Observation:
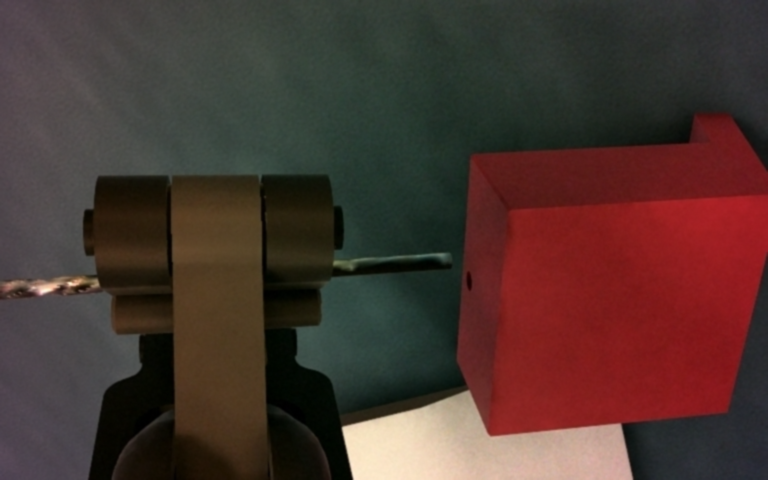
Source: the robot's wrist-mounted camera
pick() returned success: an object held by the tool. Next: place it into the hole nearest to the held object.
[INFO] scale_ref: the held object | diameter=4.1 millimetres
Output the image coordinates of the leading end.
(449, 261)
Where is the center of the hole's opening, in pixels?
(469, 281)
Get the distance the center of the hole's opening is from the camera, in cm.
20.9 cm
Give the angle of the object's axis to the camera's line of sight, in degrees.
71°
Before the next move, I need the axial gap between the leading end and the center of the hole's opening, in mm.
3.8 mm
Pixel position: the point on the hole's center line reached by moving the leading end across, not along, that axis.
(453, 282)
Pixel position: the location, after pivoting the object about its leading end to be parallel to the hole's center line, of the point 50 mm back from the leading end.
(238, 275)
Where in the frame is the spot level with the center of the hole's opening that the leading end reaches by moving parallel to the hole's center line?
(464, 260)
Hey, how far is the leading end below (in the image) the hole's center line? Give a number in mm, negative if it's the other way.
-5.1
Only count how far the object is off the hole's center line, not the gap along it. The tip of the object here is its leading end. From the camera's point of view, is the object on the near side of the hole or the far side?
The far side.
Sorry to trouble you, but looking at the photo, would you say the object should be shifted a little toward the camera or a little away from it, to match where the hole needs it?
toward
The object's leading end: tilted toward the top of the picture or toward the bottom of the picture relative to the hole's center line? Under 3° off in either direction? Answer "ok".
ok
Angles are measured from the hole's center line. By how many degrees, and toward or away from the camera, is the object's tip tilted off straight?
5 degrees, away from the camera.
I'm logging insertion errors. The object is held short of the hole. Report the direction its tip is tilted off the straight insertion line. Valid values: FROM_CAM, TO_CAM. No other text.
FROM_CAM
